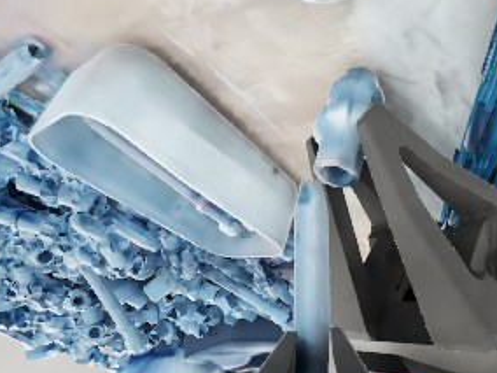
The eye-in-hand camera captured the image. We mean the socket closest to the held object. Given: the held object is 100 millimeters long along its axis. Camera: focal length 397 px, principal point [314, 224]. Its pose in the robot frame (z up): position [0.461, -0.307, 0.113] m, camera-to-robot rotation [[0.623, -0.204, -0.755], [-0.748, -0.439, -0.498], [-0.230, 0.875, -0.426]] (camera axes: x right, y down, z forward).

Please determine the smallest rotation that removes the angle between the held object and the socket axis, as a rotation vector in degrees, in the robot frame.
[-17, -1, 0]

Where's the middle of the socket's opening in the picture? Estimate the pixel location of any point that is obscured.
[335, 175]

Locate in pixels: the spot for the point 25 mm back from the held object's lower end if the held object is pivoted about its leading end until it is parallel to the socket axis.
[291, 254]

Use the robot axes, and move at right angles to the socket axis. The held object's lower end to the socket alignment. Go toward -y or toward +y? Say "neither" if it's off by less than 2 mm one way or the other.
-y

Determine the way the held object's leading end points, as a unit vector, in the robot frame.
[-0.02, 0.29, -0.96]

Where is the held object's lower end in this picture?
[311, 183]

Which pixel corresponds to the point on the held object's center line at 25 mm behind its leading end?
[311, 260]

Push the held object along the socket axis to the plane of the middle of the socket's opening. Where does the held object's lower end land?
[314, 170]

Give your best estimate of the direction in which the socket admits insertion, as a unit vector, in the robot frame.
[0.00, 0.00, -1.00]

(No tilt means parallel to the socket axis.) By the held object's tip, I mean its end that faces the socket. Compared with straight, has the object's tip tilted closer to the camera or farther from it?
Closer to the camera.

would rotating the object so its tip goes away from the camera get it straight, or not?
yes

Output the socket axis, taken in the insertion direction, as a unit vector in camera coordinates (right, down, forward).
[0.23, -0.87, 0.43]

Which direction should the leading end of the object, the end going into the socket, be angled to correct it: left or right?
right

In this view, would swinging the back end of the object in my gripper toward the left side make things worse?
No

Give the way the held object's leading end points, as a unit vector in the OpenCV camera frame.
[-0.01, -0.96, 0.27]

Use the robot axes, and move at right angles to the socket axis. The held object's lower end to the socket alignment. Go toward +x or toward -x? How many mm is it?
4.3 mm +x
